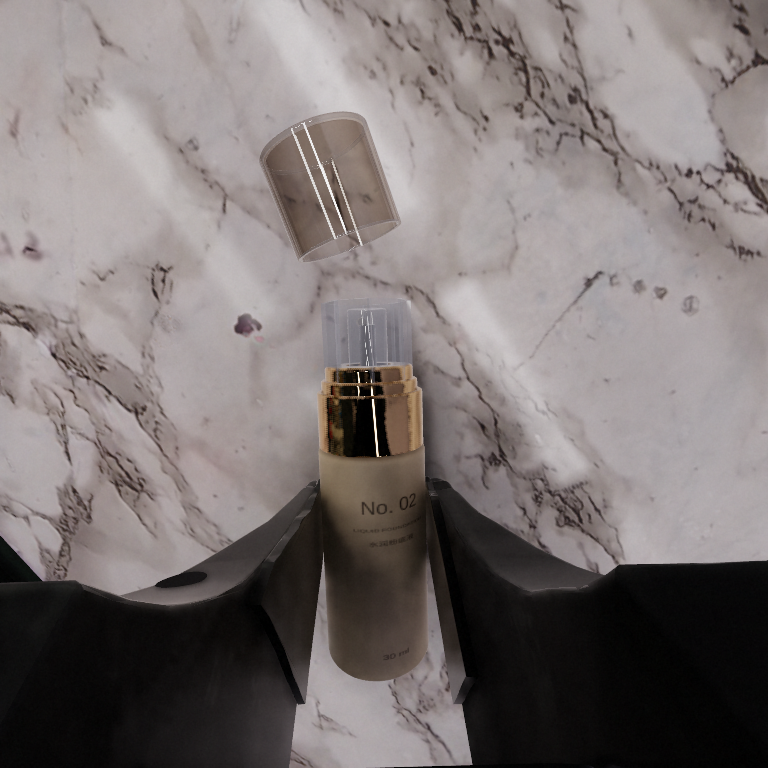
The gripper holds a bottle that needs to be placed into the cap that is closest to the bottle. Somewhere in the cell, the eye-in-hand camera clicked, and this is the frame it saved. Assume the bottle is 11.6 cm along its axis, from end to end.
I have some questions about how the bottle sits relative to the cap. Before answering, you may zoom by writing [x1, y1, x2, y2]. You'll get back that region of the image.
[150, 150, 580, 580]
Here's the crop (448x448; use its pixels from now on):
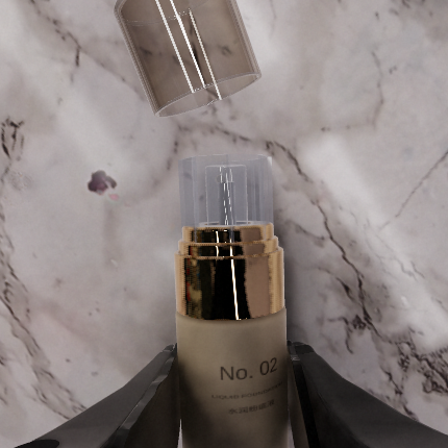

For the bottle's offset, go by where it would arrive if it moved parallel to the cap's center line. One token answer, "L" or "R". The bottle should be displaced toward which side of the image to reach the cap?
R

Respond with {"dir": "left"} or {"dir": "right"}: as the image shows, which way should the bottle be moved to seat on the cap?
{"dir": "right"}

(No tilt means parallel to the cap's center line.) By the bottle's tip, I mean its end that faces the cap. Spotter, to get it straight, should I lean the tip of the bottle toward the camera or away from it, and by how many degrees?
Toward the camera, 5°

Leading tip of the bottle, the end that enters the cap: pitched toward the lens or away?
Away

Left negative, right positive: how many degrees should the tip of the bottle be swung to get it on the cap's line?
-19°

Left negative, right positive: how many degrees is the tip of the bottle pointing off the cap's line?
19°

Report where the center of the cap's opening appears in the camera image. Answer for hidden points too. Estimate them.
(208, 97)

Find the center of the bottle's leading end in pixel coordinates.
(225, 158)

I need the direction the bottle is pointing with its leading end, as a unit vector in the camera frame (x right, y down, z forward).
[-0.03, -0.99, -0.11]

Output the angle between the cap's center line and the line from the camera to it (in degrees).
82

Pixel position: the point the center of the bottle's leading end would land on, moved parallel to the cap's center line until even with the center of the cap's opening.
(203, 99)

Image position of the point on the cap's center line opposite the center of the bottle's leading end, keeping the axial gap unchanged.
(230, 156)
